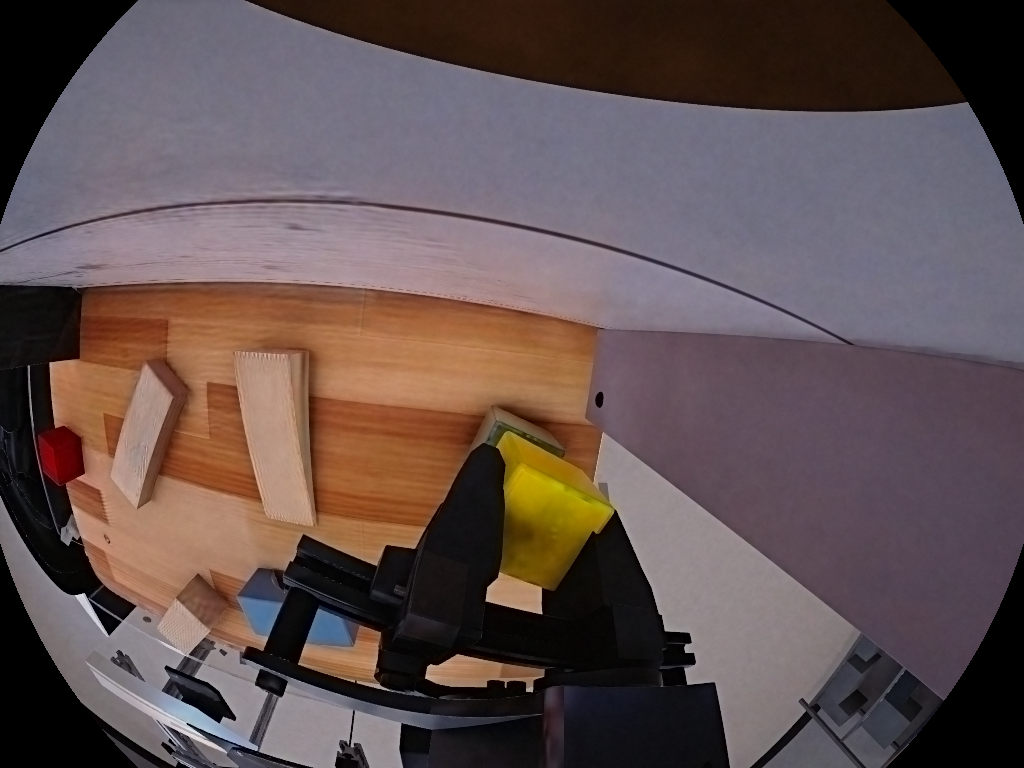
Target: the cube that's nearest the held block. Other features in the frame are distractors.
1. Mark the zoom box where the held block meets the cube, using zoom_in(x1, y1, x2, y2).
zoom_in(420, 350, 640, 570)
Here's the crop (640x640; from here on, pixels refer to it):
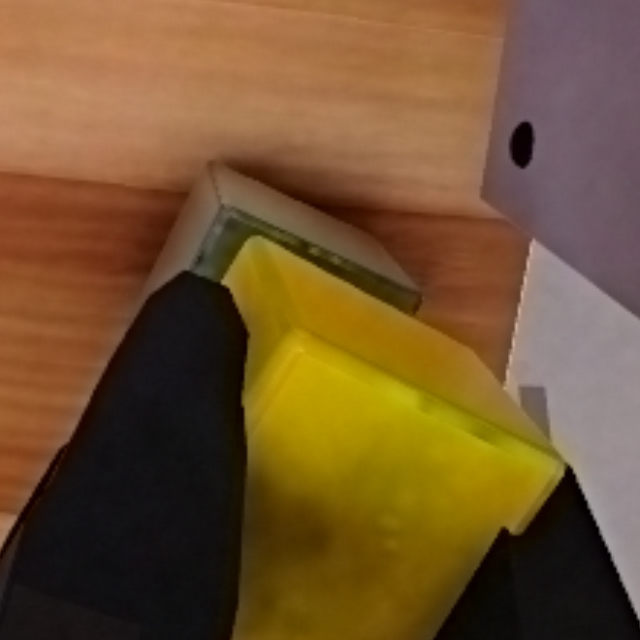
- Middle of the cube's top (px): (278, 350)
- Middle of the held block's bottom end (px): (296, 402)
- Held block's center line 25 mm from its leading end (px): (342, 521)
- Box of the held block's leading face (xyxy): [113, 227, 475, 552]
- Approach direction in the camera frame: [-0.13, -0.15, 0.98]
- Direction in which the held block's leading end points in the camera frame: [-0.13, -0.15, 0.98]
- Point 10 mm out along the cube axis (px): (289, 380)
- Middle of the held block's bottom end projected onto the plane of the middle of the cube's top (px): (267, 324)

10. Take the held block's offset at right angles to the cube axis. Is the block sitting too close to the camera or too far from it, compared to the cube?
Too close

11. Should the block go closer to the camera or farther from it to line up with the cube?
Farther

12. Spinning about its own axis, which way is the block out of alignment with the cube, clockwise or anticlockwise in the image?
It's out clockwise.
